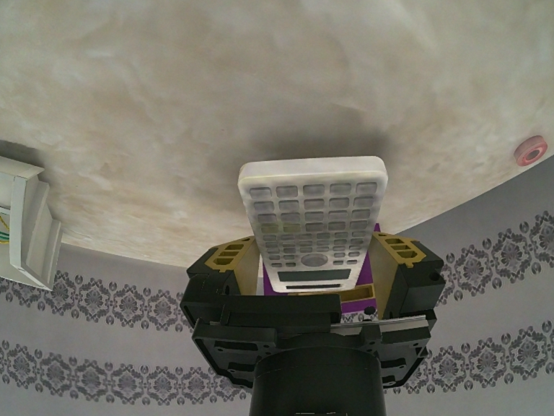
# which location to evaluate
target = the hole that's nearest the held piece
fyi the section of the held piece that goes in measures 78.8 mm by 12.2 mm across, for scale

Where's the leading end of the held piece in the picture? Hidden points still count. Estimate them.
(313, 286)
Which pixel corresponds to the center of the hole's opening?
(334, 296)
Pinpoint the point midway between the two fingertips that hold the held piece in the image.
(313, 239)
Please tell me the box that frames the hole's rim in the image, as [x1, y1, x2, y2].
[295, 284, 373, 306]
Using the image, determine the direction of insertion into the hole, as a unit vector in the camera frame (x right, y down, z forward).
[0.14, 0.44, 0.89]
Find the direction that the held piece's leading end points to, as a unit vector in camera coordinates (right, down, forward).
[0.12, 0.60, 0.79]
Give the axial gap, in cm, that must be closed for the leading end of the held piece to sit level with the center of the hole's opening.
Can't tell exactly when looking along the axis: about 0.00 to 2.40 cm. A side view would help.
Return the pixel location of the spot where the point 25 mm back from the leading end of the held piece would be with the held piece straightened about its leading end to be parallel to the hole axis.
(313, 281)
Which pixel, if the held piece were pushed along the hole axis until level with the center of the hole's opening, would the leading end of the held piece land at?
(313, 288)
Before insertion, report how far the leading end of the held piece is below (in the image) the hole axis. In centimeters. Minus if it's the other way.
-0.95
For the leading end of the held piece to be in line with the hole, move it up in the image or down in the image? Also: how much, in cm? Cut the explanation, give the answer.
0.95 cm down
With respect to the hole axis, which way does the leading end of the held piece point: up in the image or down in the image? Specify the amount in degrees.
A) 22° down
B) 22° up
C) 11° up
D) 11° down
D
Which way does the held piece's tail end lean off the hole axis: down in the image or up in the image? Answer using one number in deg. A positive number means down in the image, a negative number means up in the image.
-11
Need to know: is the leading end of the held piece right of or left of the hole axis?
left
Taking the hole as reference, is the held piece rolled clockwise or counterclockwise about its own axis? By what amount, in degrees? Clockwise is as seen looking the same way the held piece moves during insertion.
4° clockwise
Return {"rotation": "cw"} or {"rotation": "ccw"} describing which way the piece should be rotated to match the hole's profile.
{"rotation": "ccw"}
